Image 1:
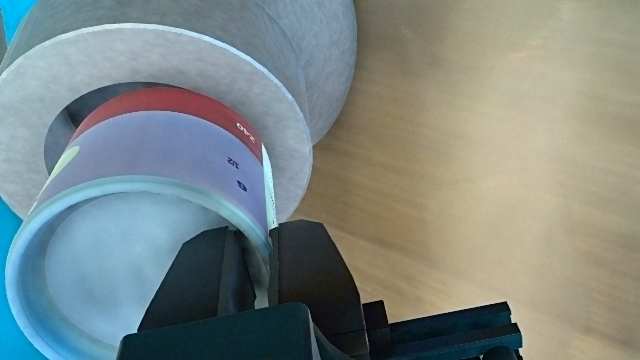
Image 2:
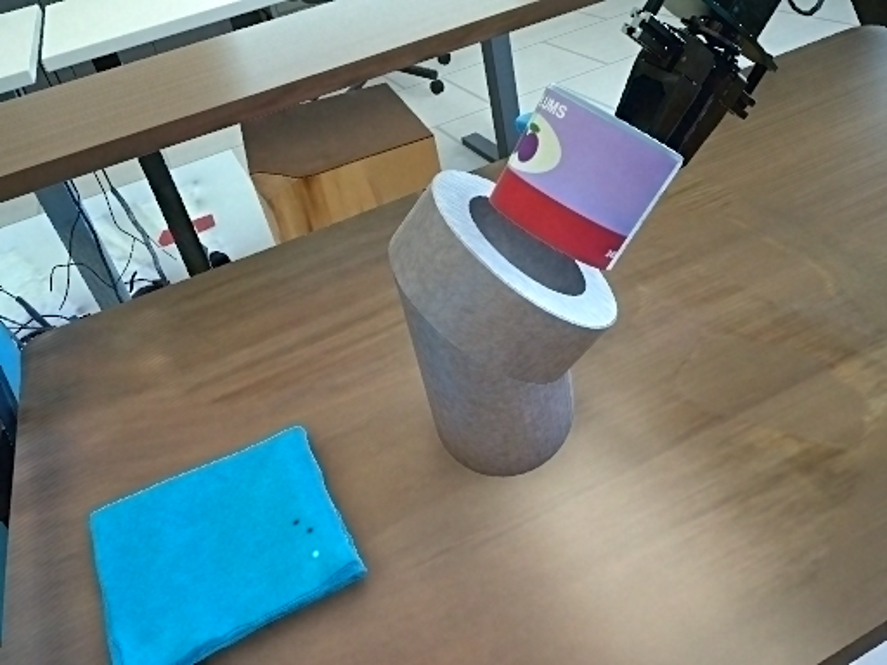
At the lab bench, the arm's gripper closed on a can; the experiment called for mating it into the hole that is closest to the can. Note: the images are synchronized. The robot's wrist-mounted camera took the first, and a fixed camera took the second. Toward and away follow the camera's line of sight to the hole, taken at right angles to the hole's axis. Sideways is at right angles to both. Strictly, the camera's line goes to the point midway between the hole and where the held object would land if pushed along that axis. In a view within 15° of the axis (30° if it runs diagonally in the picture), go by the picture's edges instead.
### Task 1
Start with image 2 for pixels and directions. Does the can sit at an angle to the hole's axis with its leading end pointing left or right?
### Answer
Right
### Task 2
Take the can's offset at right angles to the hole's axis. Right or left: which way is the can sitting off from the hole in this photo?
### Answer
right
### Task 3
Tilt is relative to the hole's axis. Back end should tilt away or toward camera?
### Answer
toward
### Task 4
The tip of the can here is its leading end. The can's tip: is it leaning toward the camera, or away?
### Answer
toward
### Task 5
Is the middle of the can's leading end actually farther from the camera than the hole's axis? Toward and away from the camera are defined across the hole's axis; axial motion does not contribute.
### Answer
Yes
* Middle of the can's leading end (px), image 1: [170, 180]
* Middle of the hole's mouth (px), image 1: [152, 166]
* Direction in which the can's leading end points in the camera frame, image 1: [-0.08, -0.51, 0.86]
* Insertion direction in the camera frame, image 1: [-0.09, -0.69, 0.72]
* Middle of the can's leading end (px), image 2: [549, 233]
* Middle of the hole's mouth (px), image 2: [528, 244]
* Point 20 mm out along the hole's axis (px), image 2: [556, 210]
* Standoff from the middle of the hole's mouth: 8.3 mm
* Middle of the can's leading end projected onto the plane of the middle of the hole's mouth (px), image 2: [538, 247]
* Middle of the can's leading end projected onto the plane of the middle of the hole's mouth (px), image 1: [172, 162]
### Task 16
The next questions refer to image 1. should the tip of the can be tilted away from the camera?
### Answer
no
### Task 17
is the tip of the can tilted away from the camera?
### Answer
yes
